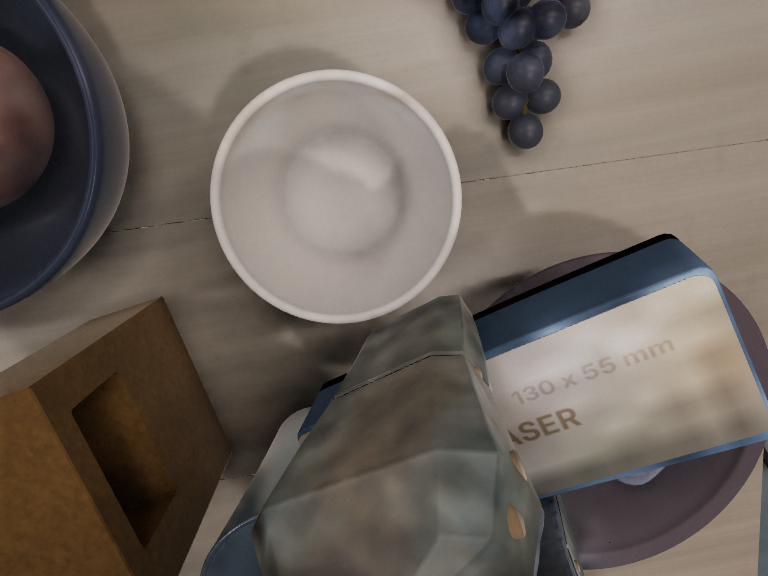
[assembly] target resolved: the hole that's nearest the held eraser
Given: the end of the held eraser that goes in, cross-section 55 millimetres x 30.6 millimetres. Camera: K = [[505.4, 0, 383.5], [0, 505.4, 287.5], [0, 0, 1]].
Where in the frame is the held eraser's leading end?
[346, 463]
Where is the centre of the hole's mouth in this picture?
[130, 455]
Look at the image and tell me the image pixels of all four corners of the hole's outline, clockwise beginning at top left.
[70, 411], [117, 370], [177, 490], [144, 550]
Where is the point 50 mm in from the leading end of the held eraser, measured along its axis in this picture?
[466, 420]
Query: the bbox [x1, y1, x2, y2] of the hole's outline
[70, 370, 177, 550]
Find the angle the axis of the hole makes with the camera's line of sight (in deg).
59°
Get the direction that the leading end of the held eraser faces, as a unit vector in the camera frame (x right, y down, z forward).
[-0.84, 0.41, 0.35]
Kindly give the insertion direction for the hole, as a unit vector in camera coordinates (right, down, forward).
[-0.95, 0.31, 0.03]
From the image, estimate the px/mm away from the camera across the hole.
1.6
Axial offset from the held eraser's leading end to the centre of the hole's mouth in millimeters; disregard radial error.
78.8 mm
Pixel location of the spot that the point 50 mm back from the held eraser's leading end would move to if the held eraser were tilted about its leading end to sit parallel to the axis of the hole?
[474, 422]
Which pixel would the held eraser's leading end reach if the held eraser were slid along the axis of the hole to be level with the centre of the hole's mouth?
[147, 527]
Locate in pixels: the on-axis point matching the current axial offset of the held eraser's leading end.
[324, 392]
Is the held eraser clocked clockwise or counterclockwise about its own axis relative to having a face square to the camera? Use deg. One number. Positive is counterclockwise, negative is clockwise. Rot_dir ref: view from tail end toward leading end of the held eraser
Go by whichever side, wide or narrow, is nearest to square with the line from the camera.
+34
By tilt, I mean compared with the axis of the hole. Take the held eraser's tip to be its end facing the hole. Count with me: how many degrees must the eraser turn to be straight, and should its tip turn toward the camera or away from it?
20 degrees, toward the camera.
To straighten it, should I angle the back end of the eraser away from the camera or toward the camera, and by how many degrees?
Away from the camera, 20 degrees
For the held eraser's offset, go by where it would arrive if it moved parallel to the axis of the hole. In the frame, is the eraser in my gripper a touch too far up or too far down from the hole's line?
down
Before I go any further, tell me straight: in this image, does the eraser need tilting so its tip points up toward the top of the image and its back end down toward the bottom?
Yes
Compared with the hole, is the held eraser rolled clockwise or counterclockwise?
Counterclockwise
